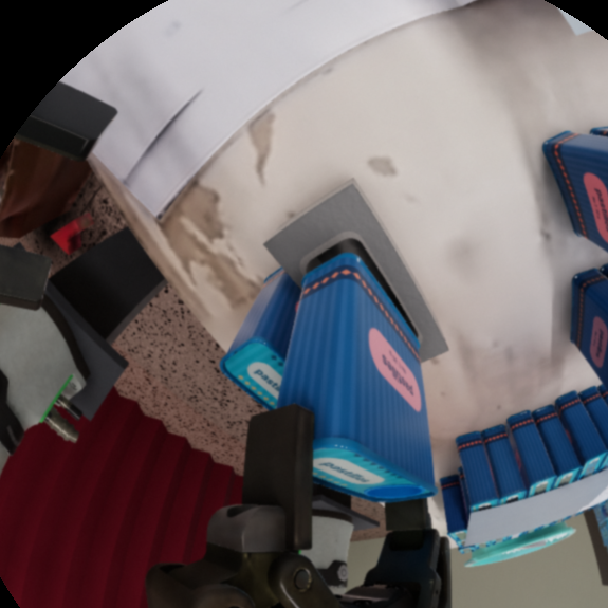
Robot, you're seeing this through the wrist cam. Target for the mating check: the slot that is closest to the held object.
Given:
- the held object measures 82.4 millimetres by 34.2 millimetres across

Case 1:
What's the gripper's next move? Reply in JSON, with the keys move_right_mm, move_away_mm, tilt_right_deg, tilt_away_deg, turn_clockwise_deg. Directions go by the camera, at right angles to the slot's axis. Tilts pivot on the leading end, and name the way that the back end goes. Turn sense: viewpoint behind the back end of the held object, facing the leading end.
{"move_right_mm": 0.2, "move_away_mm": 1.5, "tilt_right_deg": 2, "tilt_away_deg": -10, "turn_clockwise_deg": 1}
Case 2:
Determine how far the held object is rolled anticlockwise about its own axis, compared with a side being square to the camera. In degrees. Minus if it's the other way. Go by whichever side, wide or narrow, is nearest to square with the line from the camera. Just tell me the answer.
+30.6
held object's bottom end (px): (367, 315)
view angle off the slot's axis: 30.5 degrees
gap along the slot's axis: 14 mm
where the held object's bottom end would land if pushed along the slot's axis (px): (366, 303)
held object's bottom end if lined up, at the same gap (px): (367, 317)
